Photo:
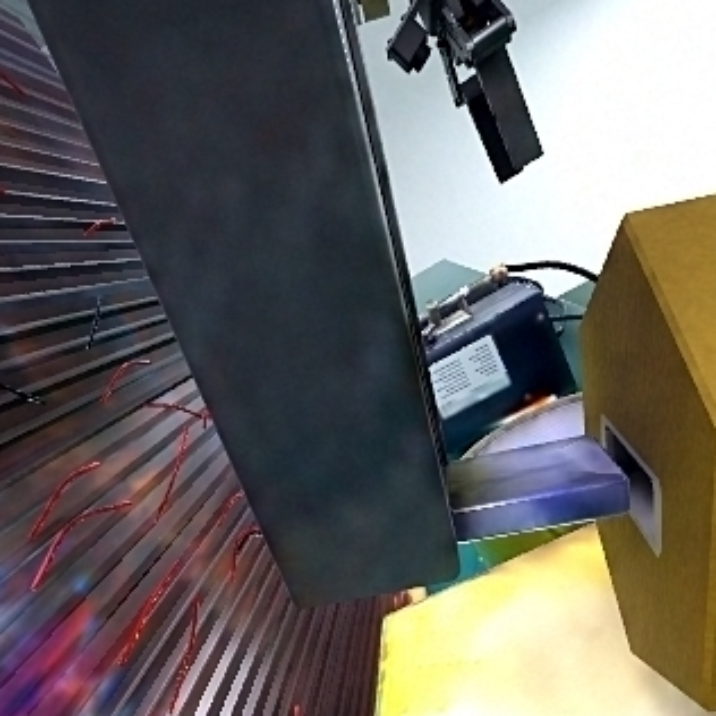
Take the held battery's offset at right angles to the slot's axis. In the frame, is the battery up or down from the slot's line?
It's up from the line in the frame.
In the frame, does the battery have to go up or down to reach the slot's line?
It has to go down in the frame.
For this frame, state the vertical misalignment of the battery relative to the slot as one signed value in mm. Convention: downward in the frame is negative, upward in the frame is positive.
+1.4 mm
